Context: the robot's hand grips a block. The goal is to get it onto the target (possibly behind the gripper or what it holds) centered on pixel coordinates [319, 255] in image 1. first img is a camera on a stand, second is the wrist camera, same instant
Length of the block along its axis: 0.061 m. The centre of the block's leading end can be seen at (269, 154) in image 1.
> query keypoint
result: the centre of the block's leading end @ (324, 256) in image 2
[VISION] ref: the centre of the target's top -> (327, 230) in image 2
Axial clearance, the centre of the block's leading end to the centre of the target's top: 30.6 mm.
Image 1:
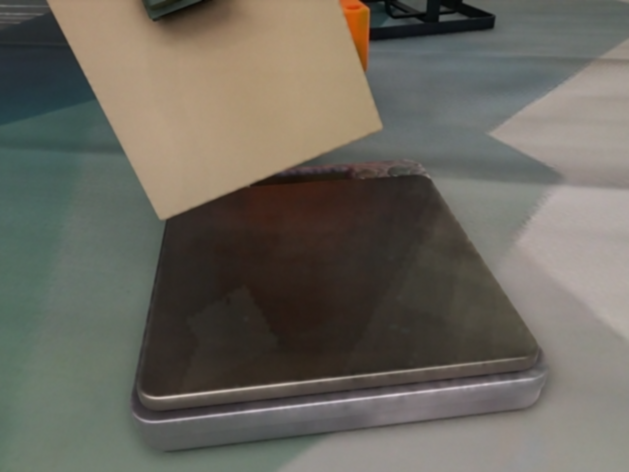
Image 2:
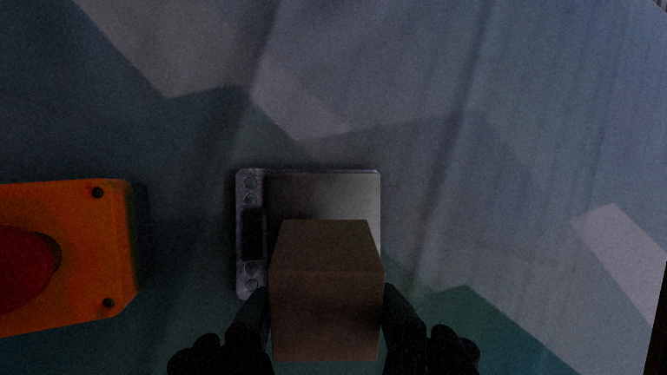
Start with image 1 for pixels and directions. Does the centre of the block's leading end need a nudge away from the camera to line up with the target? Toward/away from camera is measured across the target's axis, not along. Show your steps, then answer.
Image 1: leading end at (269, 154), target at (319, 255)
Image 2: leading end at (324, 256), target at (327, 230)
Let g be the gap along the axis, d the offset away from image 1's camera, and s the offset to the right in image 1
s ≈ -13.7 mm
In image 1 it looks 30.5 mm out along the axis: 0.81 g + 0.58 d + 0.03 s = 30.5
In image 2 it looks 7.2 mm out along the axis: 0.32 g - 0.84 d - 0.44 s = 7.2
Solving: g = 30.8 mm, d = 10.3 mm
Final answer: No
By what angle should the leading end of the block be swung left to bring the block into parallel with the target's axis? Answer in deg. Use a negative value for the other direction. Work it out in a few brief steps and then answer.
Leading end at (269, 154)
30 mm back along its center line: (227, 55)
If it were straight, that would be at (261, 51)
The difference has a component of 36.3 px left
At about 3.67 px/mm, that's 36.3 / 3.67 = 9.9 mm
Its rear end leans asin(9.9 / 30) = 19° that way, so its leading end points right
Final answer: 19
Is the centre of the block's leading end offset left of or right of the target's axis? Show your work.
Leading end at (269, 154), target at (319, 255)
Gap along the axis ≈ 30.6 mm
Pushed straight on, it lands at (276, 239)
Its miss has a component of 42.5 px left
Scale that way ≈ 3.11 px/mm
Offset = 42.5 / 3.11 = 13.7 mm
Final answer: Left
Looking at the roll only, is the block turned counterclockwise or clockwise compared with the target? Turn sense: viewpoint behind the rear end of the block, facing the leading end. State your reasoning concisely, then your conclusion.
Across its leading end, its midline runs from (177, 192) to (363, 115)
Matched to the target, that would run from (177, 192) to (363, 116)
So it's rolled about 2° counterclockwise
Final answer: Counterclockwise
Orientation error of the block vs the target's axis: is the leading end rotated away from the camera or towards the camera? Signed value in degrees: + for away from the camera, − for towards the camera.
-14
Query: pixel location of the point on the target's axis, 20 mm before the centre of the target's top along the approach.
(318, 200)
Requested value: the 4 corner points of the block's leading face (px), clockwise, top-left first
(189, 171), (348, 106), (385, 129), (160, 222)
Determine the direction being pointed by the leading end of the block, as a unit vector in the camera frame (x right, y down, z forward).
[0.37, 0.87, 0.33]
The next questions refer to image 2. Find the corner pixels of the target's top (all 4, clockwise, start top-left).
(266, 171), (381, 172), (381, 283), (267, 297)
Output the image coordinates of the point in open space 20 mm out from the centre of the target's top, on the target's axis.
(334, 235)
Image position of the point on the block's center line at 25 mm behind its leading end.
(325, 277)
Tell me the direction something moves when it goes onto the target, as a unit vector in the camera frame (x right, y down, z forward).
[-0.30, -0.01, 0.95]
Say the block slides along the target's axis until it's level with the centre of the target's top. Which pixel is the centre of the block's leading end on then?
(314, 247)
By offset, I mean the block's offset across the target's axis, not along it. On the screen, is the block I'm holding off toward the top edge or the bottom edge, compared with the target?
bottom
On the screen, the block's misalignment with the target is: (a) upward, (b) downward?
(b) downward
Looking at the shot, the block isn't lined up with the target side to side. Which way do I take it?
Right
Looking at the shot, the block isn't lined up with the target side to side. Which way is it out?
Left
